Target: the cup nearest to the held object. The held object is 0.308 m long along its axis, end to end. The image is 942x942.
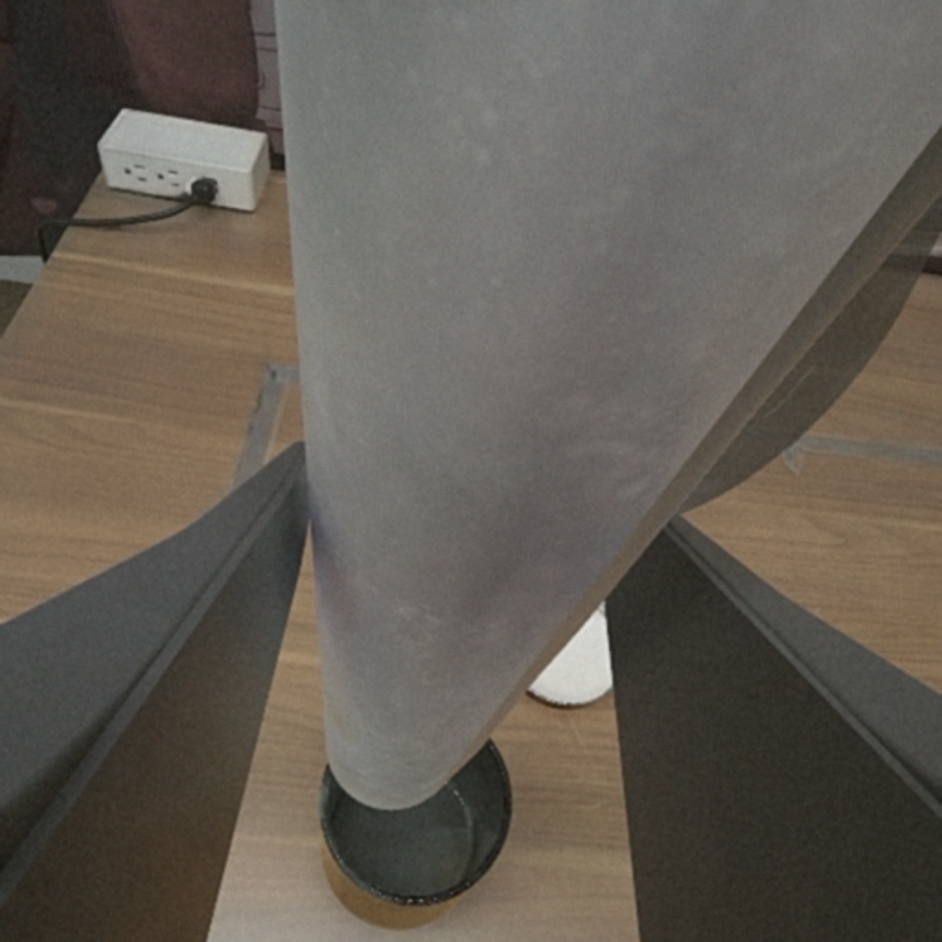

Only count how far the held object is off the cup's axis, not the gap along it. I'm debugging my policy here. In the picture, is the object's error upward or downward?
Downward
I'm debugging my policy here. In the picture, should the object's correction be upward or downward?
Upward
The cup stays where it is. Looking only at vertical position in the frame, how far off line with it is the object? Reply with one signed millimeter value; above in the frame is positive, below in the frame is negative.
-9.4 mm
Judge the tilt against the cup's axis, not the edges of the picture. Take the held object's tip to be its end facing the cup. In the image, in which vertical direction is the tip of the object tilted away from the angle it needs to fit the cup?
Up
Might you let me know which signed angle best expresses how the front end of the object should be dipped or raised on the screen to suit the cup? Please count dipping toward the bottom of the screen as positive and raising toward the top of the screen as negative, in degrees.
+6°
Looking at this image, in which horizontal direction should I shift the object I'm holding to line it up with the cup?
To the right.
